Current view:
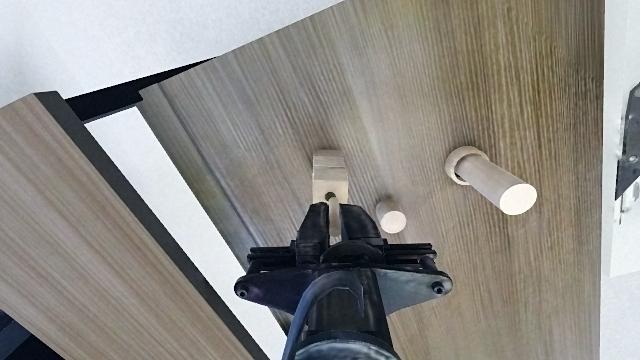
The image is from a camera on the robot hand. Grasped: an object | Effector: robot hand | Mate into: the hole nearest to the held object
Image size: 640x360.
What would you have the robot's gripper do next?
Swing the object's rear end 3 deg away from the camera, pivoting on its leading end. Move the object 2.5 mm left and 2.5 mm towards the camera. Then guide it straight in.
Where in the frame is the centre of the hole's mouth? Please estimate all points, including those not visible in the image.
(330, 197)
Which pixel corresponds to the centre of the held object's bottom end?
(333, 201)
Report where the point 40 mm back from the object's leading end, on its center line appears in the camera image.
(334, 226)
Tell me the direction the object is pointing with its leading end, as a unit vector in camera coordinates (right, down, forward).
[0.03, -0.35, 0.94]
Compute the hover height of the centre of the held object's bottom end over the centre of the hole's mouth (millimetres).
4.0 mm
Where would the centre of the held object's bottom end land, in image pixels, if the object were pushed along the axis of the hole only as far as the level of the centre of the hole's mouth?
(333, 199)
